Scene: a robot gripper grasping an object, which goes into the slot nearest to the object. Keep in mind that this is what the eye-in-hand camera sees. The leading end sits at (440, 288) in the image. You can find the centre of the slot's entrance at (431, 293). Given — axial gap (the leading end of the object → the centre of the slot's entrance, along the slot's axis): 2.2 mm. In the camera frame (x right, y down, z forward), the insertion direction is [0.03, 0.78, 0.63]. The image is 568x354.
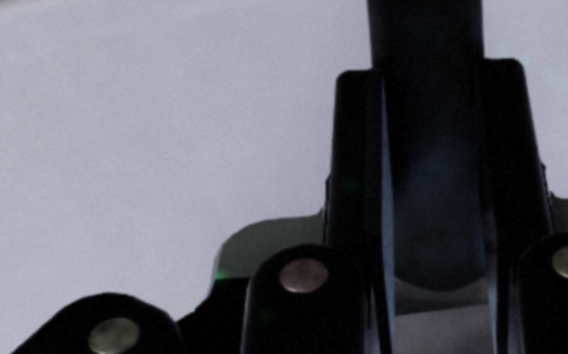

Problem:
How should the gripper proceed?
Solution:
Turn the object 11° anticlockwise, as seen from its back end. Then guide it straight in.
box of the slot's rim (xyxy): [365, 270, 497, 317]
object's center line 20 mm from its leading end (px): (435, 184)
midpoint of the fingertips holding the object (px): (431, 119)
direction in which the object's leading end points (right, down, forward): [0.02, 0.78, 0.63]
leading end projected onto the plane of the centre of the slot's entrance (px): (441, 299)
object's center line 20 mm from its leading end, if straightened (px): (434, 184)
